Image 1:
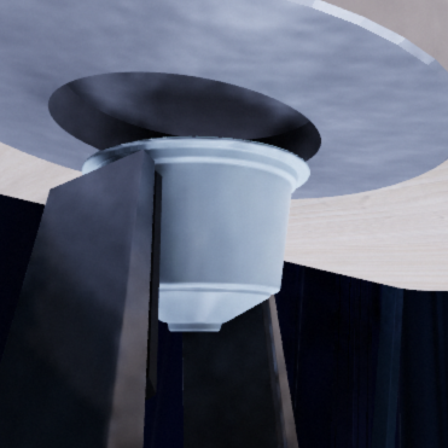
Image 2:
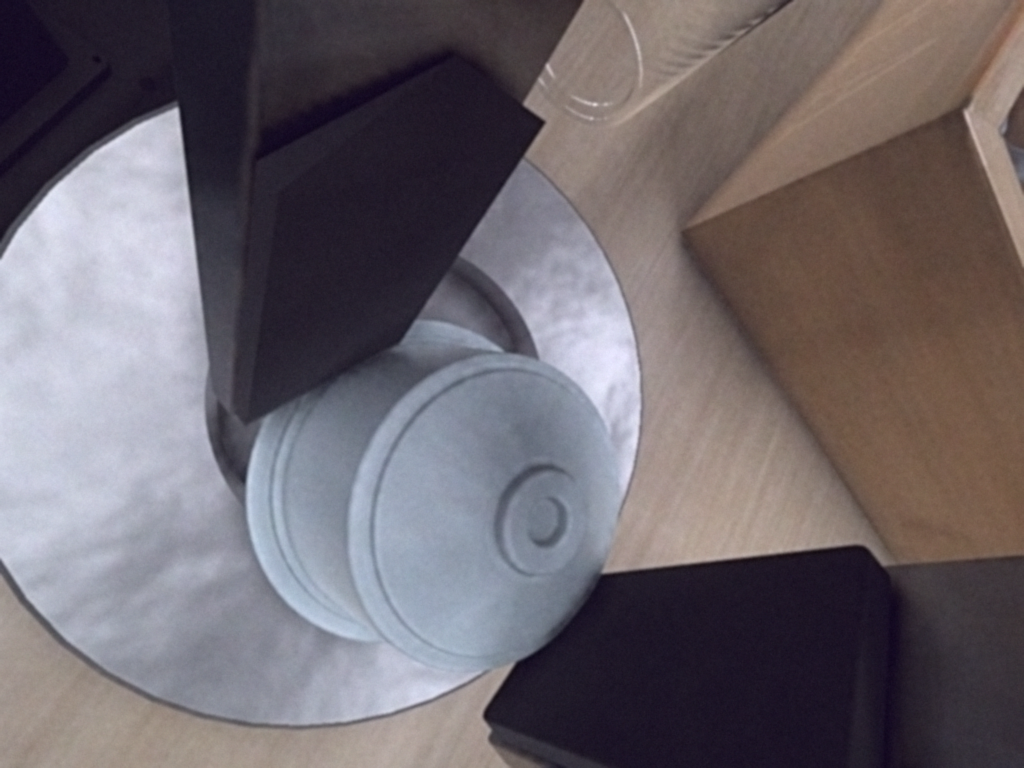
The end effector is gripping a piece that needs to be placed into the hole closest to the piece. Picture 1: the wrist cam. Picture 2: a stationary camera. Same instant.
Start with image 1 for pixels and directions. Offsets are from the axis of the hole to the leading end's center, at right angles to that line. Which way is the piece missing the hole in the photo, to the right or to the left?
It's missing it to the right.
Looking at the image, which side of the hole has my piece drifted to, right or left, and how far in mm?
Right, 4 mm
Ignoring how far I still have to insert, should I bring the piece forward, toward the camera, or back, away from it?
I should bring it forward.
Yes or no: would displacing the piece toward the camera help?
Yes
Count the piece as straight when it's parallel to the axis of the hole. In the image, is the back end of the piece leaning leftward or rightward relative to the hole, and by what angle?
Rightward, 6.9°
